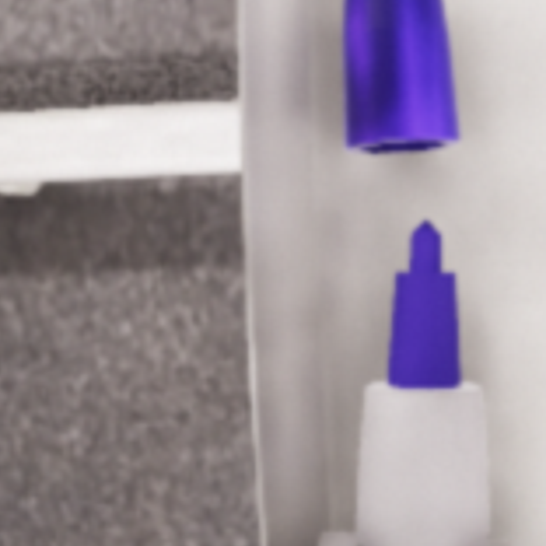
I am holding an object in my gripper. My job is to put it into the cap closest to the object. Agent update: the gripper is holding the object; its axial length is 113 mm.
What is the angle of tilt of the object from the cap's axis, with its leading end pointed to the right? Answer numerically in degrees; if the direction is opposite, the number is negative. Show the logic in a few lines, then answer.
Leading end at (426, 218)
30 mm back along its center line: (423, 444)
If it were straight, that would be at (442, 444)
The difference has a component of 18.7 px to the left
At about 7.51 px/mm, that's 18.7 / 7.51 = 2.5 mm
Its tail end leans asin(2.5 / 30) = 5° that way, so its leading end points to the right
Final answer: 5

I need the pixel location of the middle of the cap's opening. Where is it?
(403, 146)

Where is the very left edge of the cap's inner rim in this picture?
(358, 150)

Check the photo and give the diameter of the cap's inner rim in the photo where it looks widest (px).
90 px

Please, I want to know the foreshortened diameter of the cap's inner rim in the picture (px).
10 px

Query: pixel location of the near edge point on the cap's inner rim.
(402, 141)

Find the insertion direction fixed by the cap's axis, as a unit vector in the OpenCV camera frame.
[-0.07, -1.00, -0.05]

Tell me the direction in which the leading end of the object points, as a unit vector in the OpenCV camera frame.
[0.01, -1.00, -0.05]

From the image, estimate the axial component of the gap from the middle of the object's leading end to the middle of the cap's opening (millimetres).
9.7 mm

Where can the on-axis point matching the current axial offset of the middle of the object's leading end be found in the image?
(408, 219)

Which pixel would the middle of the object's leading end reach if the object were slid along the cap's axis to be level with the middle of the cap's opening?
(421, 145)
